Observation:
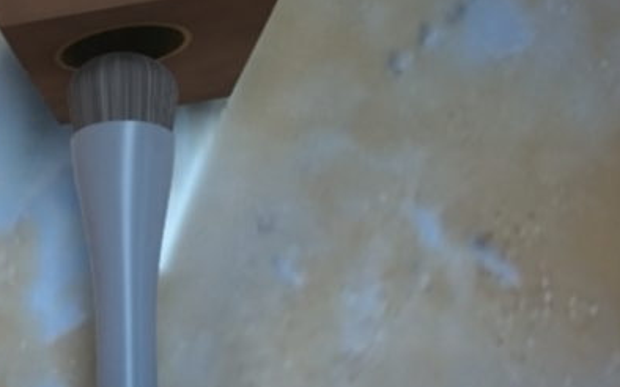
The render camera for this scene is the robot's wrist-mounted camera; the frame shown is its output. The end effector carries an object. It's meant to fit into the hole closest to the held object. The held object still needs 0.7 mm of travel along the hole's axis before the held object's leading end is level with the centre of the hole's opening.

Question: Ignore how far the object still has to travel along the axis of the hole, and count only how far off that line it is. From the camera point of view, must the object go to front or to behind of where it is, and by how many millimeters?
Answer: To front, 2 mm
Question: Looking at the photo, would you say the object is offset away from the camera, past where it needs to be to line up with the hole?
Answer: Yes
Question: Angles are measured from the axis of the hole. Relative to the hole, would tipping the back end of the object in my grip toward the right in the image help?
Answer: Yes
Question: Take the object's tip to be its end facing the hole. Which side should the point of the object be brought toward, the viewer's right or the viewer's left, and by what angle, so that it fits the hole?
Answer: The viewer's left, 7°
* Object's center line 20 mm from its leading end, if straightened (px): (142, 188)
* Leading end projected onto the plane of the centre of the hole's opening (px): (121, 55)
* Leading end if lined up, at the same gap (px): (123, 54)
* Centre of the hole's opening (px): (122, 49)
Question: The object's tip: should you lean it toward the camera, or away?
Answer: toward
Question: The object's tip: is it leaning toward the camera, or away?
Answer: away
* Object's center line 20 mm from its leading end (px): (124, 184)
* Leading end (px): (122, 60)
